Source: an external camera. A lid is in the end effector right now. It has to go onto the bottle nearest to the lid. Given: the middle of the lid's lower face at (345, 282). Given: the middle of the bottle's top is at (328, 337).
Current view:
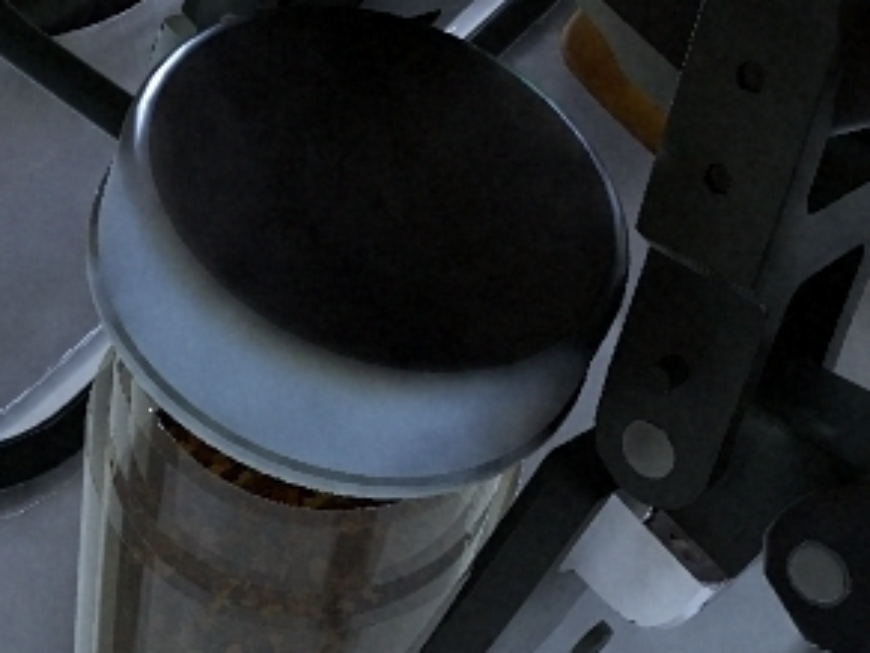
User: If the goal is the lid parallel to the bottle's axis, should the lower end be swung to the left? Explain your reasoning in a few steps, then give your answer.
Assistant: Lower end at (345, 282)
10 mm back along its center line: (377, 207)
If it were straight, that would be at (360, 214)
The difference has a component of 15.1 px to the right
At about 11.77 px/mm, that's 15.1 / 11.77 = 1.3 mm
Its top leans asin(1.3 / 10) = 7° that way, so its lower end points to the left
=> no
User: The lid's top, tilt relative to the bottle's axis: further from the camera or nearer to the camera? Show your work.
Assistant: If it were straight, the lid would be seen about 36° from end-on
It's seen about 43° from end-on
Its top leans 43 - 36 = 7° further from the camera, so its lower end points nearer to the camera
=> further
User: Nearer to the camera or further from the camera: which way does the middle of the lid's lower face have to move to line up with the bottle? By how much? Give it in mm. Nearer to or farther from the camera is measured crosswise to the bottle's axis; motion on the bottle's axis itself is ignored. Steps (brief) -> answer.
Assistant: Lower end at (345, 282), bottle at (328, 337)
Gap along the axis ≈ 9.5 mm
Pushed straight on, it lands at (331, 341)
Its miss has a component of 3.1 px nearer to the camera
Scale that way ≈ 9.01 px/mm
Offset = 3.1 / 9.01 = 0.3 mm
=> further, 0.3 mm
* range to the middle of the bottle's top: 17.7 cm
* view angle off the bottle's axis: 34°
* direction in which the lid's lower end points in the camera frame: [-0.33, 0.69, 0.65]
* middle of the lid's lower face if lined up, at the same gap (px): (341, 278)
